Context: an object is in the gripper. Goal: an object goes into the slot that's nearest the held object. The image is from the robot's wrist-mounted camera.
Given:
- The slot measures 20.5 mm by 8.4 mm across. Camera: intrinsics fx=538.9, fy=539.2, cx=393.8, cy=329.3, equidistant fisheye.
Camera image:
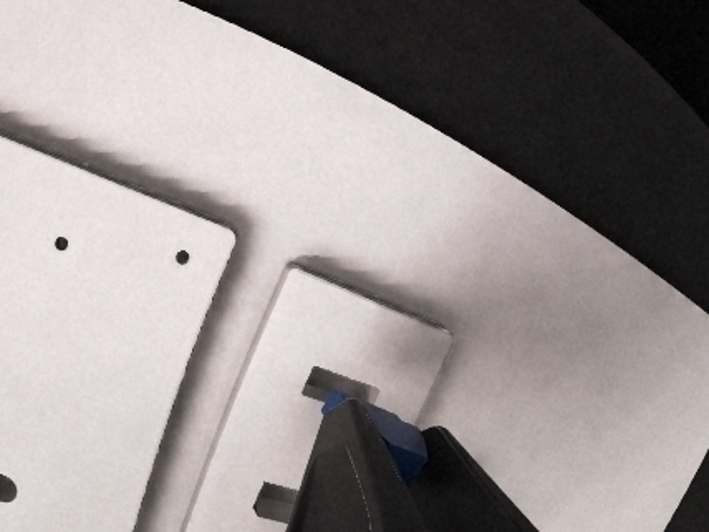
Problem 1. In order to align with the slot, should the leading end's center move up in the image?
no
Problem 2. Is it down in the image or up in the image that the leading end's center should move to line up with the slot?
down
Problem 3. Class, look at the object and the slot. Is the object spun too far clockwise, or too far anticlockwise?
clockwise
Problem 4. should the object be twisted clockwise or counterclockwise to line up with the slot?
counterclockwise
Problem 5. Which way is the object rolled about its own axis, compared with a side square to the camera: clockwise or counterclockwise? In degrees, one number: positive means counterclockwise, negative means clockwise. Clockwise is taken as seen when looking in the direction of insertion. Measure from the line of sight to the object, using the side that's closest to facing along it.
+30.3
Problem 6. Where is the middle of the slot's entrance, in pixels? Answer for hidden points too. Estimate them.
[342, 391]
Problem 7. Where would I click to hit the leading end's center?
[359, 412]
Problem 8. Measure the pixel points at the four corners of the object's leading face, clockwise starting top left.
[333, 387], [396, 414], [383, 436], [320, 411]
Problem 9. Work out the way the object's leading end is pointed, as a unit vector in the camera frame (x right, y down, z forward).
[-0.34, -0.29, 0.90]
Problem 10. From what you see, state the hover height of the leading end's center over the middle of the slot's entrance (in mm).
18 mm
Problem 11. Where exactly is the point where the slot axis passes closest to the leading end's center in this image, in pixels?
[361, 418]
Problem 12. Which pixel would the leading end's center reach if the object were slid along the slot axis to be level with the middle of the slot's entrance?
[340, 386]
